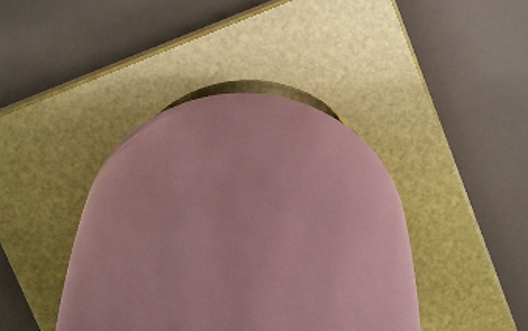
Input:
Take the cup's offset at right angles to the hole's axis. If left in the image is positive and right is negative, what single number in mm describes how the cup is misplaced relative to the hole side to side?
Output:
+4 mm

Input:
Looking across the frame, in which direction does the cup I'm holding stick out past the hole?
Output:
To the left.

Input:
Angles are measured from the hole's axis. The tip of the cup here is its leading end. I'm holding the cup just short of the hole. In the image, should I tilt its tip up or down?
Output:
Down

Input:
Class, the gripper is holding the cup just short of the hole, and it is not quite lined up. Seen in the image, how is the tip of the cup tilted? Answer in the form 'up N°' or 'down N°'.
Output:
up 13°

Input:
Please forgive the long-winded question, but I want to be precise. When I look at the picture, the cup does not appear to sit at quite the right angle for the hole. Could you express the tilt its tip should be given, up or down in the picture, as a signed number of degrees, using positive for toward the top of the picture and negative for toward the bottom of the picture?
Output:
-13°

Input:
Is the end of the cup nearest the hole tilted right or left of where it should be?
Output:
right

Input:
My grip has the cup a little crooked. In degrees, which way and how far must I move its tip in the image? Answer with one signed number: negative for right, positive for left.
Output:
6°

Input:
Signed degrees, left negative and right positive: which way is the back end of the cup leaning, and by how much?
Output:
-6°

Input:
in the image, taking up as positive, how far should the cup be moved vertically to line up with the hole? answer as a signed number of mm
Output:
-5 mm

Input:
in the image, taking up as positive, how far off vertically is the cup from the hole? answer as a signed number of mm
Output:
+5 mm

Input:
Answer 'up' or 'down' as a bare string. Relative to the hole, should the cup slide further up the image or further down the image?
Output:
down
